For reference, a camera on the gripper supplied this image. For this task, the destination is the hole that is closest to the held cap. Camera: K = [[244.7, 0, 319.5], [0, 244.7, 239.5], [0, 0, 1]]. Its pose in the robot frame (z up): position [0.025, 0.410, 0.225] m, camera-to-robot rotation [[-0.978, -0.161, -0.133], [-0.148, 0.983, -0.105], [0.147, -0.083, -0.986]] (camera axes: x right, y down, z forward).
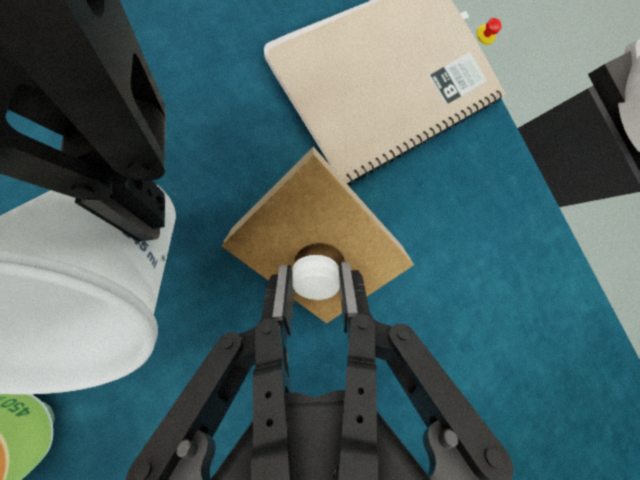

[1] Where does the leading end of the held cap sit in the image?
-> (315, 269)

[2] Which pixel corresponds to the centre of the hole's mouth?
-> (319, 265)

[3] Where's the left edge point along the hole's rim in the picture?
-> (293, 266)

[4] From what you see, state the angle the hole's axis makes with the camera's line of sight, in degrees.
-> 36 deg

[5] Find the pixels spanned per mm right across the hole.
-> 1.4

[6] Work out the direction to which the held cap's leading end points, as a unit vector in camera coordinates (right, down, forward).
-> [-0.02, -0.71, 0.71]

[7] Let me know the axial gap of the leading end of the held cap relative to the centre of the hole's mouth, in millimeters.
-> 5 mm

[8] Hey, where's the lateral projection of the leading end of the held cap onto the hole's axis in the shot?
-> (319, 270)

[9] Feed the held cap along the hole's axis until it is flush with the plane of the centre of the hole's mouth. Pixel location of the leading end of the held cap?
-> (315, 264)

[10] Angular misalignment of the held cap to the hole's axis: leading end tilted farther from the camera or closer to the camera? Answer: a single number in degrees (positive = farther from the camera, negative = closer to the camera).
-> -15

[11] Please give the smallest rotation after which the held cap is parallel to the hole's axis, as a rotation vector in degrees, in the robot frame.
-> [15, 2, -1]

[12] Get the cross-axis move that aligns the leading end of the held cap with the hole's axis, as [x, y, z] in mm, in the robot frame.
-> [-2.8, 0.1, -0.1]

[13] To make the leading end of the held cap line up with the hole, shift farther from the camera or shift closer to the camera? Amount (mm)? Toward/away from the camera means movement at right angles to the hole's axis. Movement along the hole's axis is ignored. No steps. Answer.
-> Farther, 1 mm

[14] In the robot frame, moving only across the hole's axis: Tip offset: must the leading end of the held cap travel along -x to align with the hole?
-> Yes

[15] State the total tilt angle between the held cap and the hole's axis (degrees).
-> 15 deg
